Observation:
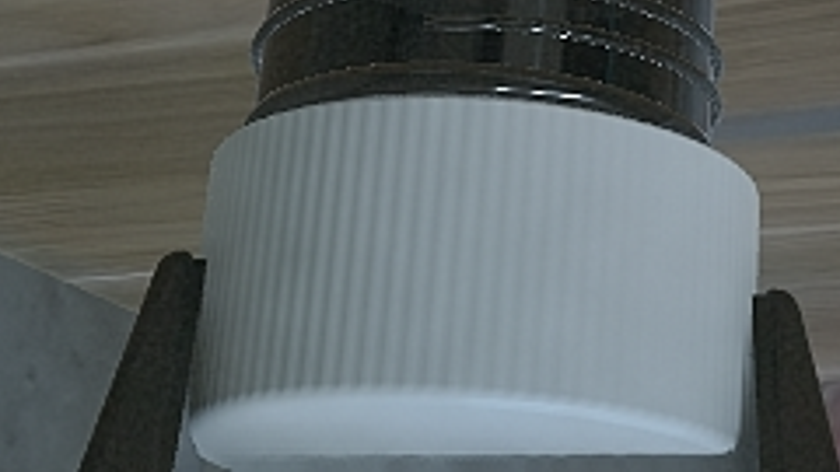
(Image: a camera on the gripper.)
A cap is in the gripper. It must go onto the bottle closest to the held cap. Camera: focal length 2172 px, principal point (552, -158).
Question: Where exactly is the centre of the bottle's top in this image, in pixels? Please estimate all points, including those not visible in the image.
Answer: (479, 172)
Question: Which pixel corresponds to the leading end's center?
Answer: (485, 187)
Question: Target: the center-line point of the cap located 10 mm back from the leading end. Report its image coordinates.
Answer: (474, 333)
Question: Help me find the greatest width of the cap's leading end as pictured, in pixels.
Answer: 548
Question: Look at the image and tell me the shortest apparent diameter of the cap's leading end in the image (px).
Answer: 164
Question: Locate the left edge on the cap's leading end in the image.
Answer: (212, 169)
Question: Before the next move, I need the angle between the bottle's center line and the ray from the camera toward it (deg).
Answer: 72
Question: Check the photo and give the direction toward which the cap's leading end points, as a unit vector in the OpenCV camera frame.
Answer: [0.05, -0.89, 0.44]
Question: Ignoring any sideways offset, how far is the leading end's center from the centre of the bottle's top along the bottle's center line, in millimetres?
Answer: 1.8 mm
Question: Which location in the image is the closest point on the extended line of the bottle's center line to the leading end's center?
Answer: (477, 196)
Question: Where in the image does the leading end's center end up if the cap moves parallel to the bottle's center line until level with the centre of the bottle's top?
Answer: (487, 163)
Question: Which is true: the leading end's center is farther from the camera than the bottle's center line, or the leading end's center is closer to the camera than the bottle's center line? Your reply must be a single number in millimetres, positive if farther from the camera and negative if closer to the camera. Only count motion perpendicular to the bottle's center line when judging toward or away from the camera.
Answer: -2.1
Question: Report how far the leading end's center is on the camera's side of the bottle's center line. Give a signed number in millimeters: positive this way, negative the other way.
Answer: 2.1
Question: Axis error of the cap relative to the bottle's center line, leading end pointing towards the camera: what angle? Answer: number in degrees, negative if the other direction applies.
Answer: 0
